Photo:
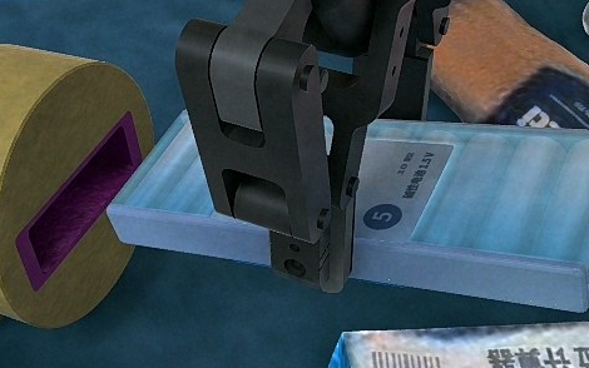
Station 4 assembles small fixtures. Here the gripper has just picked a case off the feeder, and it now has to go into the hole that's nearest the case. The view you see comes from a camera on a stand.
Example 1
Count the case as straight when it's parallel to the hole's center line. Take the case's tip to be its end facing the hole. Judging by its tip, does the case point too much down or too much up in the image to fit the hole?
down
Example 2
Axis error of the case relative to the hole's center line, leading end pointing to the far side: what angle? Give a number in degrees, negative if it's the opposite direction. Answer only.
+8
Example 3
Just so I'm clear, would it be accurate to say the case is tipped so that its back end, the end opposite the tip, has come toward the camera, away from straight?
Yes
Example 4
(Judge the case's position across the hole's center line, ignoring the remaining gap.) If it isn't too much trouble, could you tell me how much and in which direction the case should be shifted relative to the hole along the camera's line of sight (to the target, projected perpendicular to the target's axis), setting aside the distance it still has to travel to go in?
2 mm toward the camera
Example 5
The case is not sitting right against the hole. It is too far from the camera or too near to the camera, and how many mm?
Too far from the camera, by 2 mm.
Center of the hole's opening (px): (84, 197)
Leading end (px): (151, 173)
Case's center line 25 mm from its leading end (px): (213, 178)
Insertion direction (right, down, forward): [-0.86, -0.23, 0.45]
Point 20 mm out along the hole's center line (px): (132, 210)
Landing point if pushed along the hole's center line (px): (97, 160)
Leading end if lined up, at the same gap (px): (138, 212)
